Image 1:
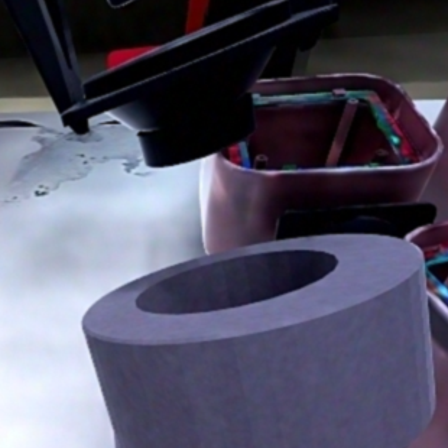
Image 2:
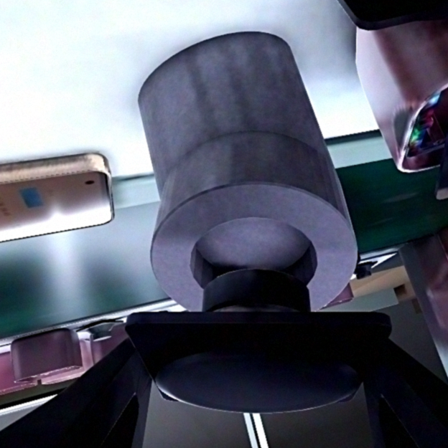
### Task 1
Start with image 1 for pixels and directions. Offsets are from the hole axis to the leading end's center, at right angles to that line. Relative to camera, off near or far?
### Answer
Far
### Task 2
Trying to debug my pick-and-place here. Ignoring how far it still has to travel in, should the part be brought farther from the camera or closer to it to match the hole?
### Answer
Closer
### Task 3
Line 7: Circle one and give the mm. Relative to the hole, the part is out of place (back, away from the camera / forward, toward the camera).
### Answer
Back, away from the camera, 21.0 mm
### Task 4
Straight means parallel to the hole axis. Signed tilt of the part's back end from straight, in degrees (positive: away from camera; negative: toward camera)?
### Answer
-12°
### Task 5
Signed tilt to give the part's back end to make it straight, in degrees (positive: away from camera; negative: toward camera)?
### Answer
+12°
